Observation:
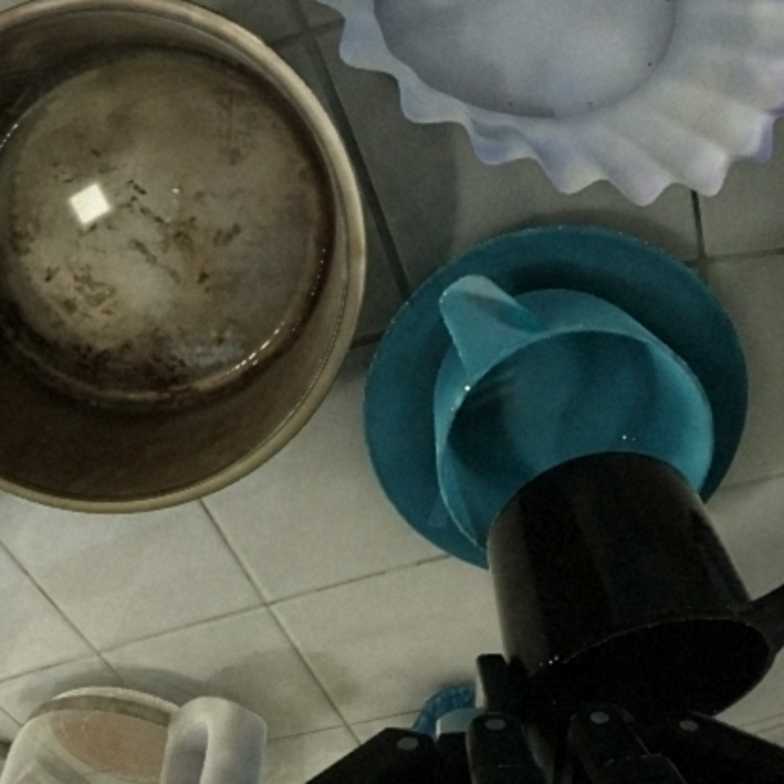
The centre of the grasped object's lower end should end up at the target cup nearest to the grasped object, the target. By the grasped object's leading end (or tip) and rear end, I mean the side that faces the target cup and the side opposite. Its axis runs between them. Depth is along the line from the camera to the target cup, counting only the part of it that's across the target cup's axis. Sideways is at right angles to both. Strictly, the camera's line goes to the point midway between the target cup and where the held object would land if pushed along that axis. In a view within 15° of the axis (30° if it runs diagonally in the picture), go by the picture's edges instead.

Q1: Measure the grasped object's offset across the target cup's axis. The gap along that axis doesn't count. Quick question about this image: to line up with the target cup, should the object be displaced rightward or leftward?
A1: It should be displaced rightward.
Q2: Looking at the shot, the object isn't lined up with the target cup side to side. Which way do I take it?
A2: Right
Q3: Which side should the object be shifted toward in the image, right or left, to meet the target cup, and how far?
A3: Right, 6 mm
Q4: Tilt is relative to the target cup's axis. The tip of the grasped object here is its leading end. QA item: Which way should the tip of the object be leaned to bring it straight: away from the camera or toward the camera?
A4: The tip should be leaned 9.5° away from the camera.
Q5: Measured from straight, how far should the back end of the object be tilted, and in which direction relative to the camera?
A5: 9.5°, toward the camera
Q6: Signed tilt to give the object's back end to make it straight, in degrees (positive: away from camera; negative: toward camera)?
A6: -9.5°
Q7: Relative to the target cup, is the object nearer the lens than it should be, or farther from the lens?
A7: Farther
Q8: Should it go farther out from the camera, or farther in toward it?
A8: Farther in toward the camera, 15 mm.
